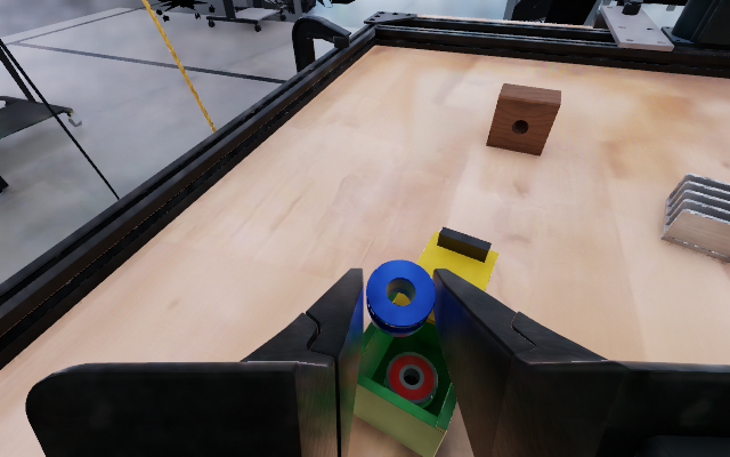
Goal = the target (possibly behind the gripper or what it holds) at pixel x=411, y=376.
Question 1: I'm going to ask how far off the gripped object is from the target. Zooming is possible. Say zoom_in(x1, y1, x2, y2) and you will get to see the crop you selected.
zoom_in(260, 207, 510, 457)
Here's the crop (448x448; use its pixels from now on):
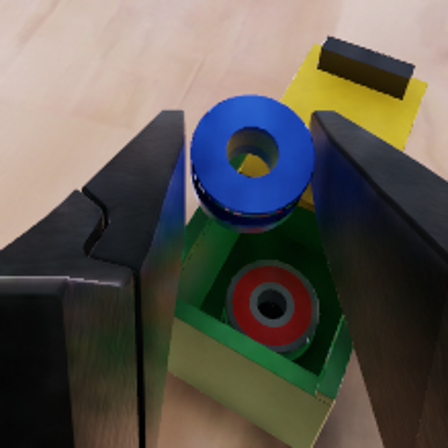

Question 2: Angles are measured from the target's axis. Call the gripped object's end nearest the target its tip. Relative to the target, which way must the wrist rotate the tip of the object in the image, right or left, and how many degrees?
Right, 3.4 degrees

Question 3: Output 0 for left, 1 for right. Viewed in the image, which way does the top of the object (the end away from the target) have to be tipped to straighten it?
0

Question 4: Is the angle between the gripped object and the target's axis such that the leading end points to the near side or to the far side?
far side

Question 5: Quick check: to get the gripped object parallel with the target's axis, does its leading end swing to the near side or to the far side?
near side

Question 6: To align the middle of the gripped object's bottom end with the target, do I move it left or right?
right

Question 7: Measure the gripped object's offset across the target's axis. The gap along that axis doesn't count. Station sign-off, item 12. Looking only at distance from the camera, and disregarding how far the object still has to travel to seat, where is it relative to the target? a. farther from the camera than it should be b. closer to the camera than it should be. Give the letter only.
a

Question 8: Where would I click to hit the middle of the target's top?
(271, 303)

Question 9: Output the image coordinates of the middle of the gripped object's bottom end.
(246, 176)

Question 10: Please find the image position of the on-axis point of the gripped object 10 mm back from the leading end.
(250, 159)

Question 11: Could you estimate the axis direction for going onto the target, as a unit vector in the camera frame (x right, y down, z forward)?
[0.02, 0.72, 0.69]

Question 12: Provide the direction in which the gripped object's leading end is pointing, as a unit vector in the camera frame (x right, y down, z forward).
[0.02, 0.49, 0.87]

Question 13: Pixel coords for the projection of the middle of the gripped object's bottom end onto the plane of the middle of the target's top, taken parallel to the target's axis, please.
(239, 255)
